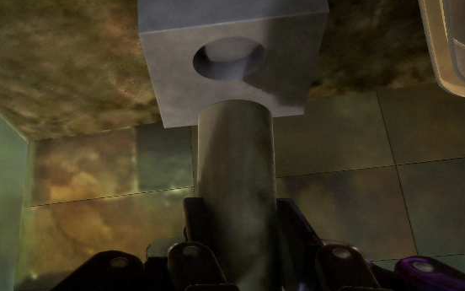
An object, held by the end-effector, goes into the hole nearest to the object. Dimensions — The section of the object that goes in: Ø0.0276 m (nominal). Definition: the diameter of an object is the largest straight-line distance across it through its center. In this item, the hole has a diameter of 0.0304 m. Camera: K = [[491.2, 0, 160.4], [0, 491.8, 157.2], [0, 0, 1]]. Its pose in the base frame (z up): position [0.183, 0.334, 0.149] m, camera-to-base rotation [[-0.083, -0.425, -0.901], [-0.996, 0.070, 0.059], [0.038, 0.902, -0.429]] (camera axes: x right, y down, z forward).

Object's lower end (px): (234, 117)
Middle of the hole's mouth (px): (229, 59)
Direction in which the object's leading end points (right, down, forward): [0.05, -0.90, 0.42]
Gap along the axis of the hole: 31.0 mm
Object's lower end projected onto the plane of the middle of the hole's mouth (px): (227, 51)

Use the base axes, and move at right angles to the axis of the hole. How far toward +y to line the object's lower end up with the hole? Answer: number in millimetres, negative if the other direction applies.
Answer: -1.0

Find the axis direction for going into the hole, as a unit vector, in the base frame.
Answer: [0.00, 0.00, -1.00]

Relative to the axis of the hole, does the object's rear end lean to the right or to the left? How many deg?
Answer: Left, 5°

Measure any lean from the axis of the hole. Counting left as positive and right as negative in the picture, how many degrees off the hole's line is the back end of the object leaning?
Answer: 5°

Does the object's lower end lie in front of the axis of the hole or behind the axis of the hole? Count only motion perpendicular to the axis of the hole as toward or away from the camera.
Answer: In front

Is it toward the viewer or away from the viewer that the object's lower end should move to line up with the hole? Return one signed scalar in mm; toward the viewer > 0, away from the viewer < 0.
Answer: -6.0

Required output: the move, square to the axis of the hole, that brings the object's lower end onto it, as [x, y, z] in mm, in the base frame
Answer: [-5.9, -1.0, 0.0]

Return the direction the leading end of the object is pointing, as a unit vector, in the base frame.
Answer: [0.00, -0.08, -1.00]
